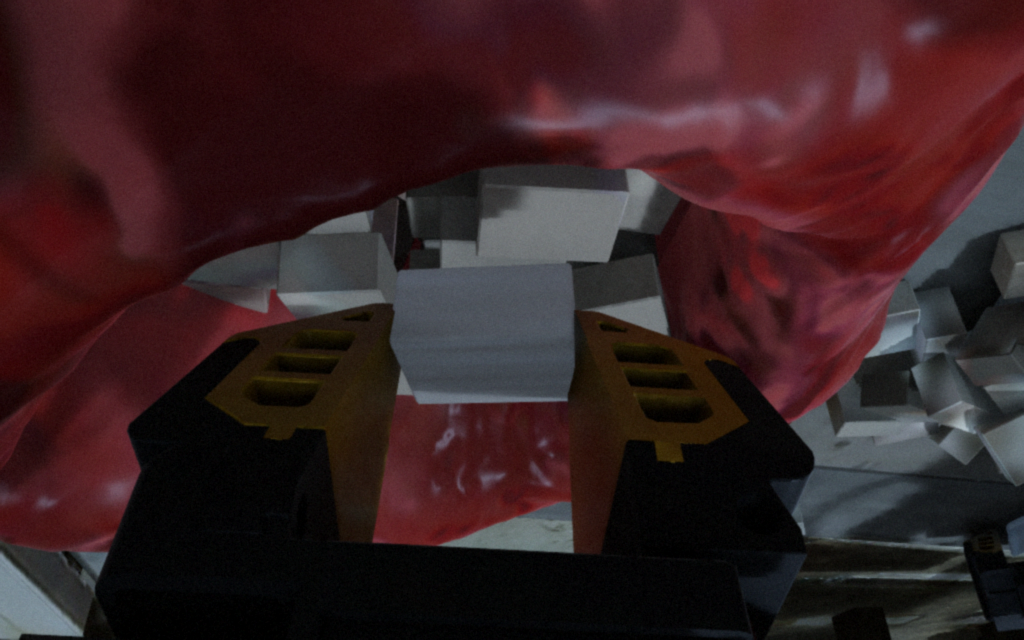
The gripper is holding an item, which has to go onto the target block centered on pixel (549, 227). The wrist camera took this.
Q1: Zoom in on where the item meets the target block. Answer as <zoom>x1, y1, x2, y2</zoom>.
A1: <zoom>200, 0, 700, 500</zoom>
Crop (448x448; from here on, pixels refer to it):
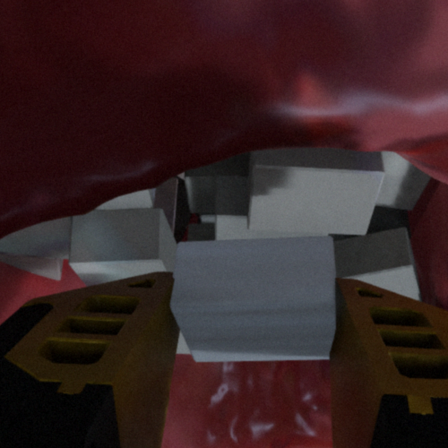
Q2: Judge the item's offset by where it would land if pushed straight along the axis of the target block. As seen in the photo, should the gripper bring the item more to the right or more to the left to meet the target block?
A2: It should bring it more to the right.
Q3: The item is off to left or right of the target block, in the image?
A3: Left
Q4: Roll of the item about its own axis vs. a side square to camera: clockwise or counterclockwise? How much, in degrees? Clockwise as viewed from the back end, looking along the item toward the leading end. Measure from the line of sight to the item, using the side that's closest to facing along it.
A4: counterclockwise, 10°
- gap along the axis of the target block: 32.0 mm
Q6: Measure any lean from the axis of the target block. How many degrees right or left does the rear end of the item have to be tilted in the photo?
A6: 3° right.
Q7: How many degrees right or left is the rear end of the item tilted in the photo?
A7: 3° left.
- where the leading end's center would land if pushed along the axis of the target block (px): (261, 173)
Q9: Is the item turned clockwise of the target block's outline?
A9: No.
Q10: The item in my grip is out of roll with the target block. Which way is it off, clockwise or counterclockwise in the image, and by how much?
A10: Counterclockwise, by 12°.
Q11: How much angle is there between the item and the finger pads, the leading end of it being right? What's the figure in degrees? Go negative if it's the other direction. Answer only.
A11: 0
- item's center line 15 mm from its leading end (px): (258, 324)
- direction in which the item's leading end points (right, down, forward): [0.04, -0.84, 0.55]
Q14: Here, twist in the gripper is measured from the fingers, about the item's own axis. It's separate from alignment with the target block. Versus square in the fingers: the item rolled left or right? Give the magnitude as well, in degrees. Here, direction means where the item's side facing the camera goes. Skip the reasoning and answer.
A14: left, 9°
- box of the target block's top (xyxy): [246, 165, 386, 237]
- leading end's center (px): (261, 271)
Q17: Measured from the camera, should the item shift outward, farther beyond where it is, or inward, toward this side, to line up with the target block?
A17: Outward
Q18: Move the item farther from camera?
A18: Yes
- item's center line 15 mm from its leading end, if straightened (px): (262, 324)
